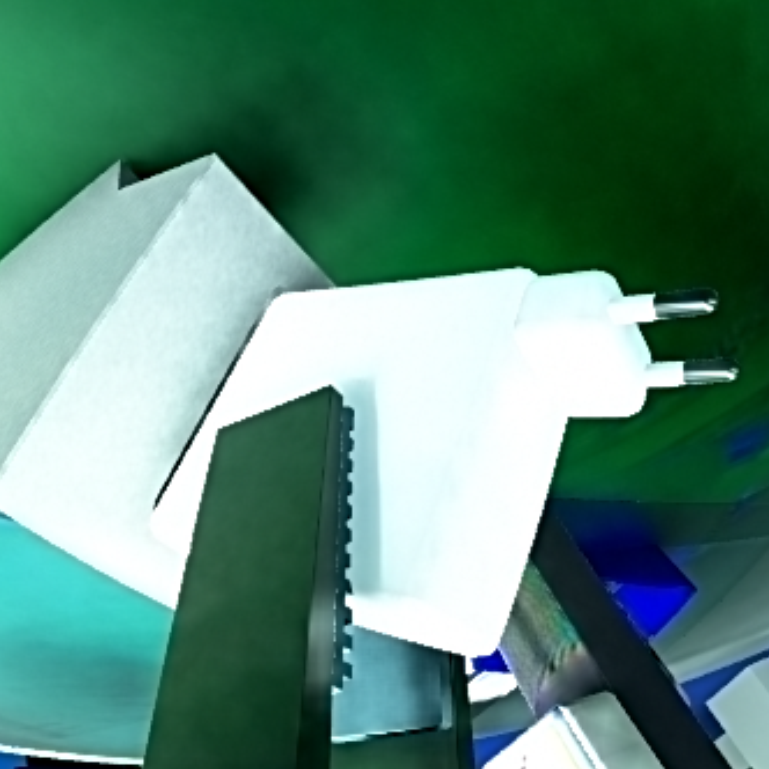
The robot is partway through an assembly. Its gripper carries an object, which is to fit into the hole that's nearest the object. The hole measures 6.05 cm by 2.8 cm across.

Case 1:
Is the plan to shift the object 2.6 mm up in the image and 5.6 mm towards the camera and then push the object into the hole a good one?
Not yet. That move goes the wrong way. Shift the object 2.6 mm up in the image and 5.6 mm away from the camera. Then push it straight in.
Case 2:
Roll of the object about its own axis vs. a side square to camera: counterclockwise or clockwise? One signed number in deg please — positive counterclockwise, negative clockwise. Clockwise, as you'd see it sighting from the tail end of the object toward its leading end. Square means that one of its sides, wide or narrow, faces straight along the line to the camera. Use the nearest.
-25
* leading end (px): (250, 435)
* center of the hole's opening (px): (259, 424)
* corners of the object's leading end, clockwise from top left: (273, 293), (338, 359), (230, 578), (142, 525)
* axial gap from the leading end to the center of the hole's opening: 4.7 mm
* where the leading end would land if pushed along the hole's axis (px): (237, 433)
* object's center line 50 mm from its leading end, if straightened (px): (446, 457)
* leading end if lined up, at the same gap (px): (272, 425)
